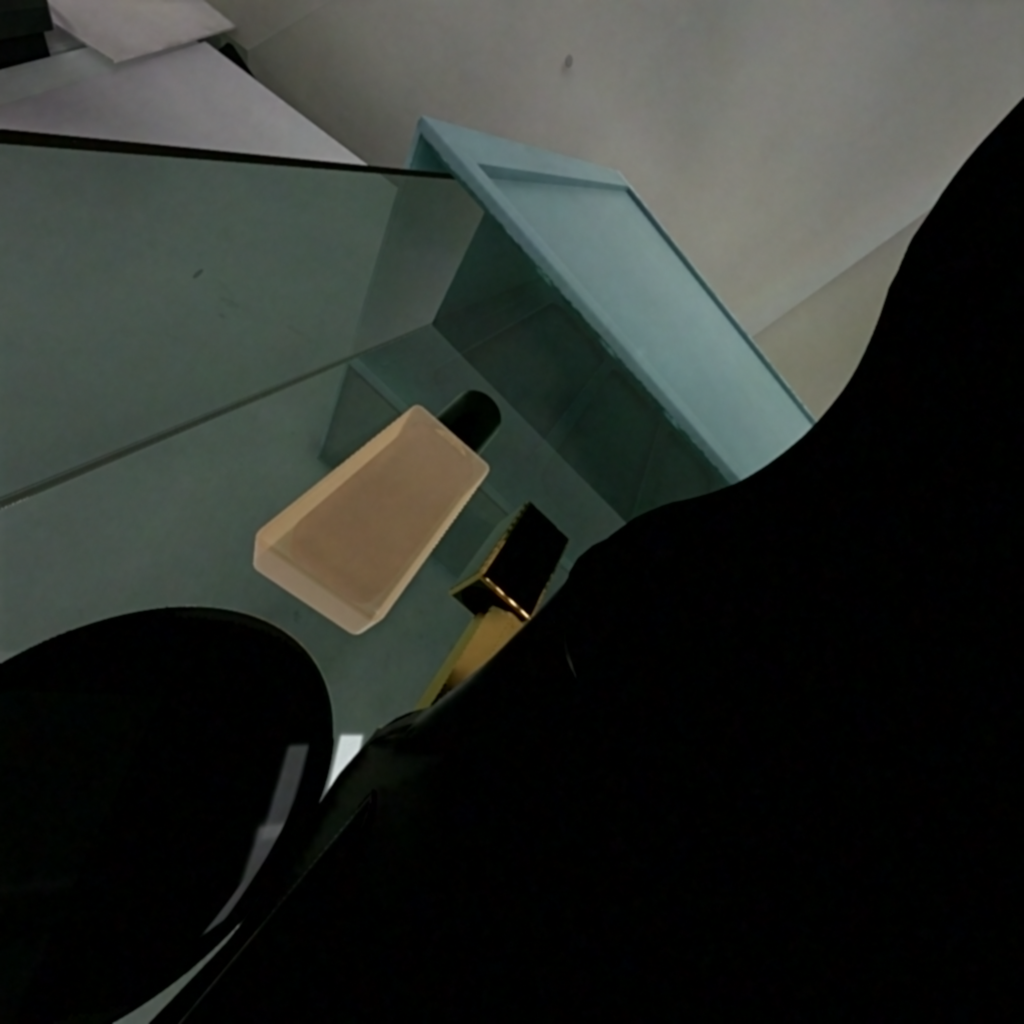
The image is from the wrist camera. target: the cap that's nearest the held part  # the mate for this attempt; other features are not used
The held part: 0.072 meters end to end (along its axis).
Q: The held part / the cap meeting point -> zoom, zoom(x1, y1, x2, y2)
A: zoom(430, 520, 590, 680)
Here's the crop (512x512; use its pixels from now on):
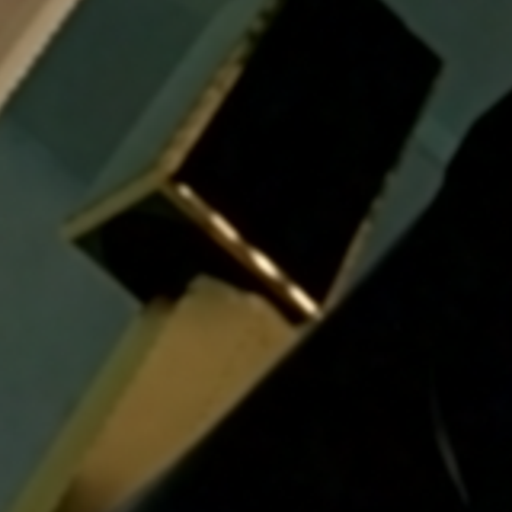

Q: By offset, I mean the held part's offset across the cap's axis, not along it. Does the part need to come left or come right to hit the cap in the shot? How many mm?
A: Left, 6.9 mm

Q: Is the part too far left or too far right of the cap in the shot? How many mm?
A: Right, 6.9 mm

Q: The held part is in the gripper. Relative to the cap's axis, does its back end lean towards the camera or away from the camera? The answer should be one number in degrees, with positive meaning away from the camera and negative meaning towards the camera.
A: -1.6

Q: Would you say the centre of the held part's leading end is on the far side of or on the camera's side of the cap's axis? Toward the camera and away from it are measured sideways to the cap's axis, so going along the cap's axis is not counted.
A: camera's side
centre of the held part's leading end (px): [232, 337]
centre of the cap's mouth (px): [183, 279]
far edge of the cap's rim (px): [163, 317]
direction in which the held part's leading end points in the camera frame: [0.43, -0.57, 0.70]
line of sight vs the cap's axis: 62.1°
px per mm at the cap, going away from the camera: 4.9
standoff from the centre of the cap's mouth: 4.3 mm
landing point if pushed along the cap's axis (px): [252, 300]
